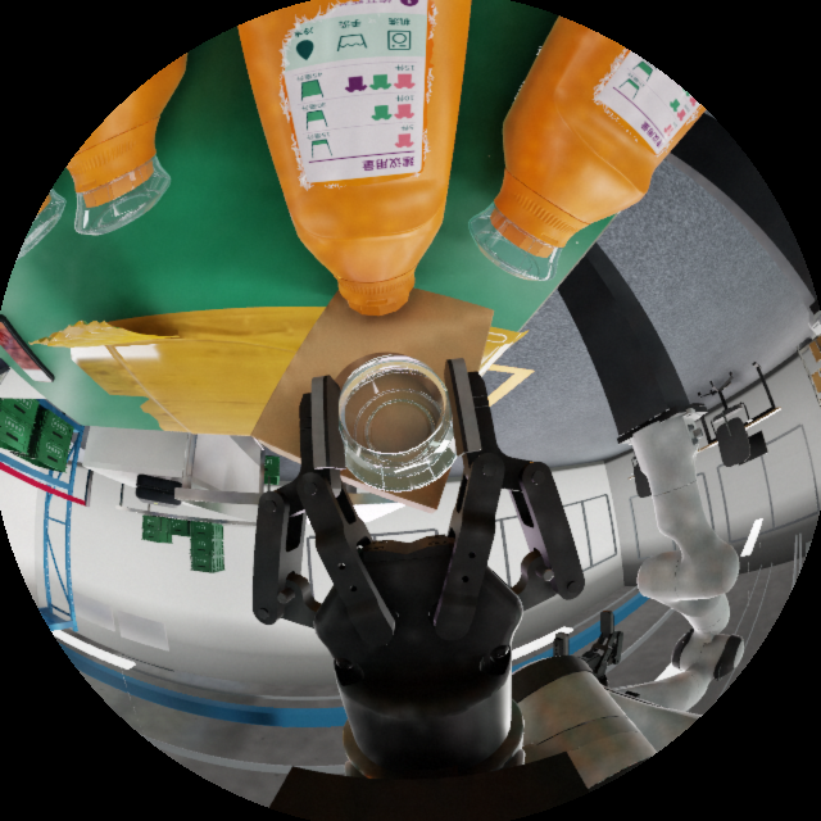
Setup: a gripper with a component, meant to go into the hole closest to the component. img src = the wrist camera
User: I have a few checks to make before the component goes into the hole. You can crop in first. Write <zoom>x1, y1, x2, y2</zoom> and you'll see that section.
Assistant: <zoom>270, 280, 580, 590</zoom>
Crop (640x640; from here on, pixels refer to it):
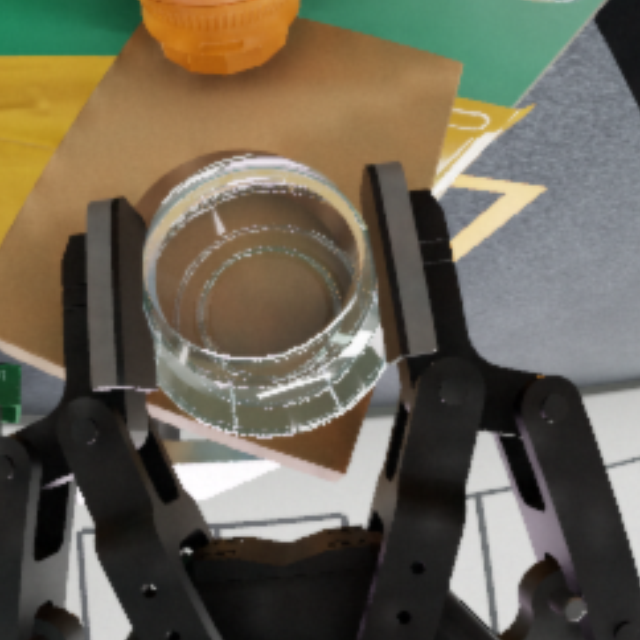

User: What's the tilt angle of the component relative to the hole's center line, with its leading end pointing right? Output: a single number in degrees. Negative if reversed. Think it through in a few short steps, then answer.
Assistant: Leading end at (269, 312)
30 mm back along its center line: (255, 265)
If it were straight, that would be at (265, 262)
The difference has a component of 10.2 px left
At about 4.93 px/mm, that's 10.2 / 4.93 = 2.1 mm
Its back end leans asin(2.1 / 30) = 4° that way, so its leading end points right
=> 4

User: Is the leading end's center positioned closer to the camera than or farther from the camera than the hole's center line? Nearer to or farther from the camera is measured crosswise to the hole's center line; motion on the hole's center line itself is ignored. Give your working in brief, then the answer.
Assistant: Leading end at (269, 312), hole at (236, 247)
Gap along the axis ≈ 4.0 mm
Pushed straight in, it lands at (269, 318)
Its miss has a component of 74.6 px closer to the camera
Scale that way ≈ 3.51 px/mm
Offset = 74.6 / 3.51 = 21.3 mm
=> Closer
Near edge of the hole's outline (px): (250, 362)
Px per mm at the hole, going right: 3.7
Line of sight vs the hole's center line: 27°
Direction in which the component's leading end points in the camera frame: [0.06, 0.39, 0.92]
